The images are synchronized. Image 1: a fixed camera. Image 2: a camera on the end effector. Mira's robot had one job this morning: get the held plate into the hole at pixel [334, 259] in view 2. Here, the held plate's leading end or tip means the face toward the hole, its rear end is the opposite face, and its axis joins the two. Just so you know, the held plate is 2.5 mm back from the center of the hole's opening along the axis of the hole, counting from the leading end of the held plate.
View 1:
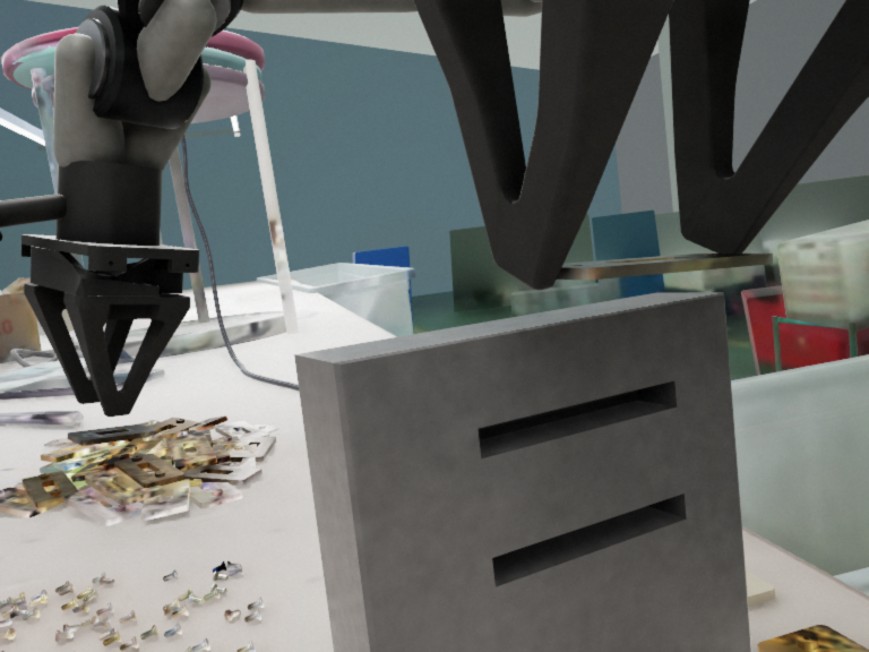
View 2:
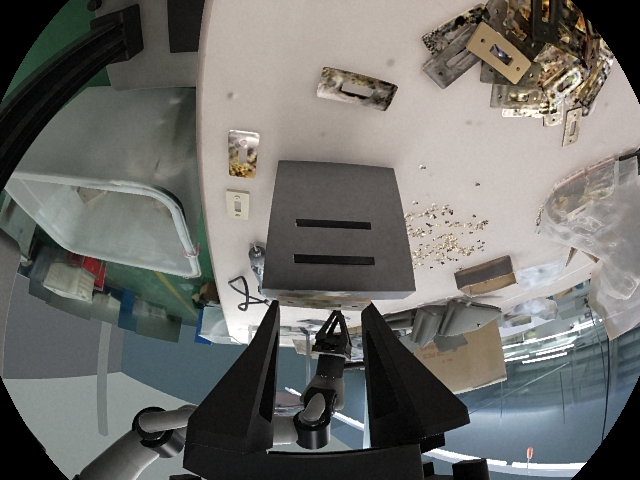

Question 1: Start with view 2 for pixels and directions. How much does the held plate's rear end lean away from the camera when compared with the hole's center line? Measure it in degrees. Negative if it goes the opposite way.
2
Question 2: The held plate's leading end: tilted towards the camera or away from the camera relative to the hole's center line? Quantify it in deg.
towards, 2 degrees
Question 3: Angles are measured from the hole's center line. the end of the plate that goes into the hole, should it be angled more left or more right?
left
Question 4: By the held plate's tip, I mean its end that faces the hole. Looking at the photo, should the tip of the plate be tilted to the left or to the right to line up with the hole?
To the left.
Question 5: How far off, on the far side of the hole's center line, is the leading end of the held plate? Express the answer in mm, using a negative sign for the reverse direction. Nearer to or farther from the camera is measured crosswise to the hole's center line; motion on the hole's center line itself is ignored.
-31
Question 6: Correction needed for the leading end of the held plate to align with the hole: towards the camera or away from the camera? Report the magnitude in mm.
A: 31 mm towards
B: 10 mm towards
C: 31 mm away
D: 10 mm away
C
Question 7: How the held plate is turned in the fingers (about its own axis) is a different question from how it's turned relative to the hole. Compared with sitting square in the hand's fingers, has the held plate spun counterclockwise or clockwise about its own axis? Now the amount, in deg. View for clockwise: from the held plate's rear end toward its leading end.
clockwise, 4 degrees
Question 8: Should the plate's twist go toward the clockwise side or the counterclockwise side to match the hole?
counterclockwise
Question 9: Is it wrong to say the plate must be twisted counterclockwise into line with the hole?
No
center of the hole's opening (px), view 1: x=584, y=417
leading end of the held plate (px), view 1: x=610, y=265
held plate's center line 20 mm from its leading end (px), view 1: x=687, y=265
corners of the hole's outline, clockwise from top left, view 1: x=478, y=428, x=674, y=380, x=676, y=407, x=481, y=458
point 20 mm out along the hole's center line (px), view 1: x=656, y=432
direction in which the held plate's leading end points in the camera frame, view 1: [-0.49, -0.07, 0.87]
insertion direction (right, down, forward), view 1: [-0.47, -0.04, 0.88]
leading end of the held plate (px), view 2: x=321, y=307
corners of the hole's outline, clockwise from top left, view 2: x=293, y=254, x=374, y=256, x=374, y=265, x=293, y=262
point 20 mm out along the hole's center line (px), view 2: x=339, y=245
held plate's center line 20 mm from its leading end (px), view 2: x=324, y=297
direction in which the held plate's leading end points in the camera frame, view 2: [-0.05, 0.49, 0.87]
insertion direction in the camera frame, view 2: [-0.07, 0.45, 0.89]
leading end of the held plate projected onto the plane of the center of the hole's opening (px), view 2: x=321, y=308
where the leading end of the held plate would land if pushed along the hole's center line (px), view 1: x=602, y=265
